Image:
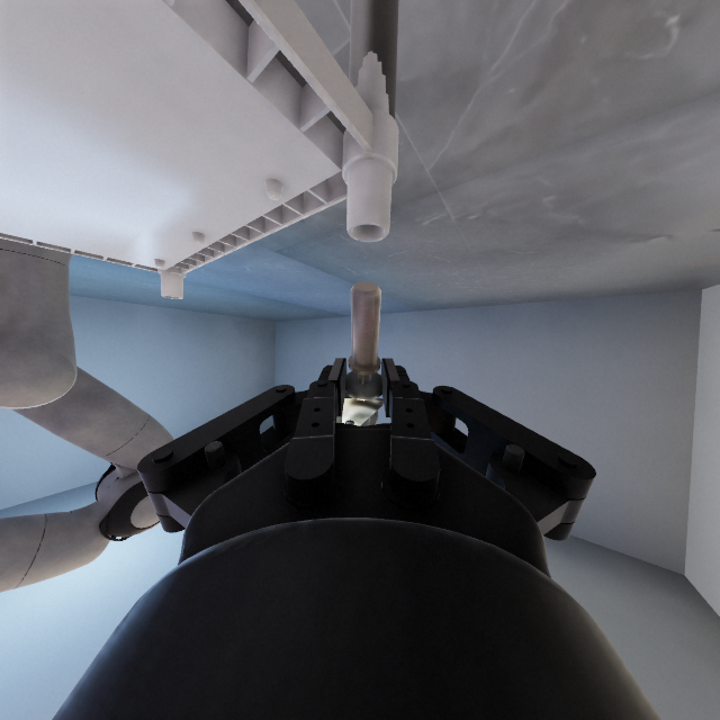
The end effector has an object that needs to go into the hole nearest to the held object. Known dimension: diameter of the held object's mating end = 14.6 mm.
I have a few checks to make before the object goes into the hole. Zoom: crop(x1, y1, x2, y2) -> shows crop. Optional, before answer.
crop(280, 160, 490, 370)
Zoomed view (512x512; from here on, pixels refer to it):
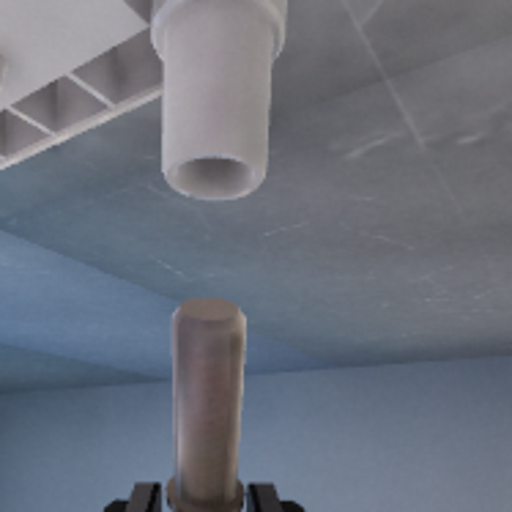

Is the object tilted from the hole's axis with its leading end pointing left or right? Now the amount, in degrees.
0°

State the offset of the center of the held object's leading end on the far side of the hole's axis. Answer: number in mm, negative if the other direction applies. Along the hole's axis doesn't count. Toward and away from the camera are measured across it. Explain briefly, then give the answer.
Leading end at (209, 308), hole at (214, 178)
Gap along the axis ≈ 25.7 mm
Pushed straight in, it lands at (213, 171)
Its miss has a component of 7.4 px closer to the camera
Scale that way ≈ 2.59 px/mm
Offset = 7.4 / 2.59 = 2.9 mm
Answer: -2.9

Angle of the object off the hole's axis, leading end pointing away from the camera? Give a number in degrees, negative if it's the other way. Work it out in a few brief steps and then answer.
If it were straight, the object would be seen about 75° from end-on
It's seen about 112° from end-on
Its tail end leans 112 - 75 = 37° farther from the camera, so its leading end points closer to the camera
Answer: -37
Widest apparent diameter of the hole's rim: 79 px
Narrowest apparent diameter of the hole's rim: 38 px
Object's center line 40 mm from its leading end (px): (203, 473)
